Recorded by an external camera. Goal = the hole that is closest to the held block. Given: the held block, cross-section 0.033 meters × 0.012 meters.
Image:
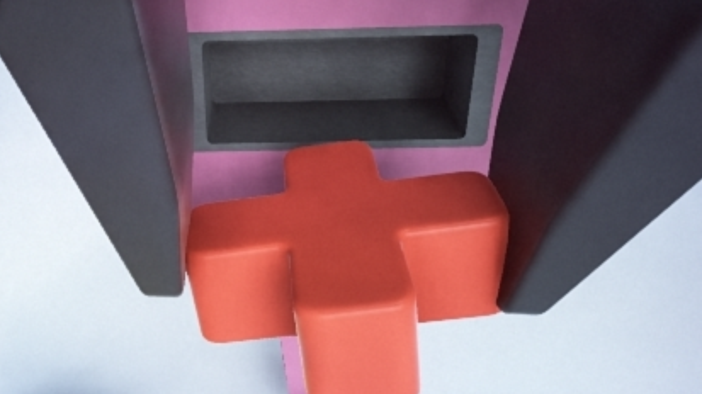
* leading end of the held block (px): [329, 183]
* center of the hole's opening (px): [337, 91]
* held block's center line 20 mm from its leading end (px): [346, 276]
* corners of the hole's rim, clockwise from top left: [201, 41], [479, 34], [465, 138], [207, 143]

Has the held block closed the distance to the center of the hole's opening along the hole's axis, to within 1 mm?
no
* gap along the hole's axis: 10.7 mm
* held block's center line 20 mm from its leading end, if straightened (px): [347, 279]
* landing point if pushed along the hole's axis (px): [322, 146]
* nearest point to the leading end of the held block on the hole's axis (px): [345, 125]

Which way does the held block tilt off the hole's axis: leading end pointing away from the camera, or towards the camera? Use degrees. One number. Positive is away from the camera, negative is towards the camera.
1

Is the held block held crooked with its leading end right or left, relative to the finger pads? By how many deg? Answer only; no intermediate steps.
0 degrees

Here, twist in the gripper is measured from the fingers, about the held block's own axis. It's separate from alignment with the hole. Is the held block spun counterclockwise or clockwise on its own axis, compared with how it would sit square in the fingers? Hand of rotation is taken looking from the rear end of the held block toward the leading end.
counterclockwise

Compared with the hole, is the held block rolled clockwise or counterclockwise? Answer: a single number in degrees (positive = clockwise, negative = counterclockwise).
-7

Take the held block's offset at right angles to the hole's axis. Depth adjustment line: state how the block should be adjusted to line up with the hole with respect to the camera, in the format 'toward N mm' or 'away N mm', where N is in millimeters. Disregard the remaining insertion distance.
toward 7.7 mm

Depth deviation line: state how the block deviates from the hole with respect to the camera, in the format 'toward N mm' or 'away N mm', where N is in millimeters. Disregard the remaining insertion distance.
away 7.7 mm
